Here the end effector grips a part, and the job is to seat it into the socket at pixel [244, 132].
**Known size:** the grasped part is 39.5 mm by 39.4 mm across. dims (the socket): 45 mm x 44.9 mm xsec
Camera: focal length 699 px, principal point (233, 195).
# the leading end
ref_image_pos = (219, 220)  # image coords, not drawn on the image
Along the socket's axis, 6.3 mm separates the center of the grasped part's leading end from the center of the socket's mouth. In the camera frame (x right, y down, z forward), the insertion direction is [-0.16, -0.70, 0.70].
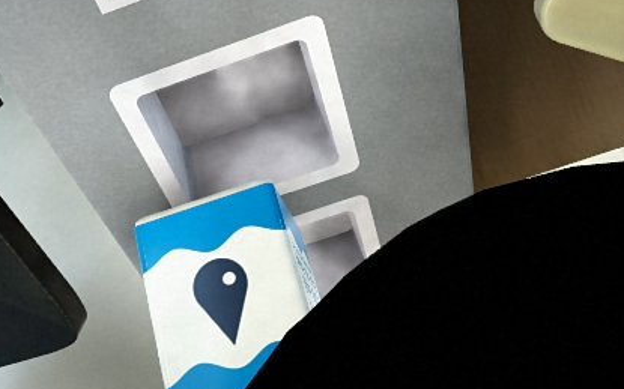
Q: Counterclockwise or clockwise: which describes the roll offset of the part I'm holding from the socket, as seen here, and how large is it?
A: Counterclockwise, 2°.

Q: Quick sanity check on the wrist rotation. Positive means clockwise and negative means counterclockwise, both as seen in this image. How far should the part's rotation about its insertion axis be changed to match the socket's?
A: 2°

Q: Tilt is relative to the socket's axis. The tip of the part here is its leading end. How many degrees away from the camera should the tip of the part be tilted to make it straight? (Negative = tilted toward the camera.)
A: 19°

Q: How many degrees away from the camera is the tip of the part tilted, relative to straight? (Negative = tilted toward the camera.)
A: -19°

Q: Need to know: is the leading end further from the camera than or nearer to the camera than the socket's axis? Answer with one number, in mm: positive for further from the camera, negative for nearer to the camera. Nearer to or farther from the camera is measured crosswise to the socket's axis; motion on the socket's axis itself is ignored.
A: 25.0

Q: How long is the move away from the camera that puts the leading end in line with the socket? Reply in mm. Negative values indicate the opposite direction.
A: -25.0

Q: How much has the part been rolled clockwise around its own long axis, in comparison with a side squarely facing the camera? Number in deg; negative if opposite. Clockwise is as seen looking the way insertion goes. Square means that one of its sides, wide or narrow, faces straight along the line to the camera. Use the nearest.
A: -11

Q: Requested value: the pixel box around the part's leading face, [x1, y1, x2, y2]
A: [131, 171, 295, 260]

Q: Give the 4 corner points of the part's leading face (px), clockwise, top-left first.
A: (131, 218), (267, 171), (295, 222), (180, 260)

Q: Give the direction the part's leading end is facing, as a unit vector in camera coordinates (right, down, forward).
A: [-0.23, -0.87, 0.44]

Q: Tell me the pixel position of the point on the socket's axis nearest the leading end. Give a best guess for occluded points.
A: (248, 147)

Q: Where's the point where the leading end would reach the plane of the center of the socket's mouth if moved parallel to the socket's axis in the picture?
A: (216, 205)

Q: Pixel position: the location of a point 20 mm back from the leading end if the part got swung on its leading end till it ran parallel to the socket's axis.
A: (230, 274)
